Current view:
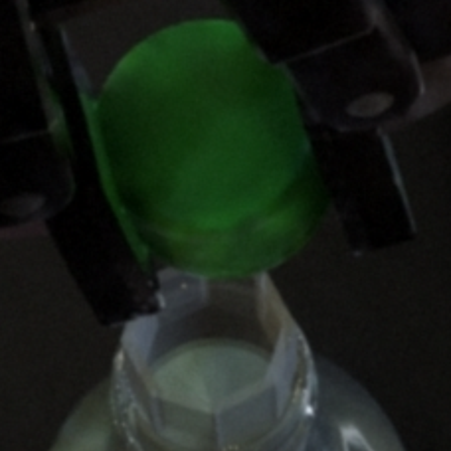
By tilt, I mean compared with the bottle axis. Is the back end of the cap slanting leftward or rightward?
It slants leftward.
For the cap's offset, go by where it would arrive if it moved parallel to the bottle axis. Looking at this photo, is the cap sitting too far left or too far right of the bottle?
It's sitting too far right.
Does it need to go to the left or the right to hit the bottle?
left
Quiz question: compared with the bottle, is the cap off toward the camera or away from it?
Away from it
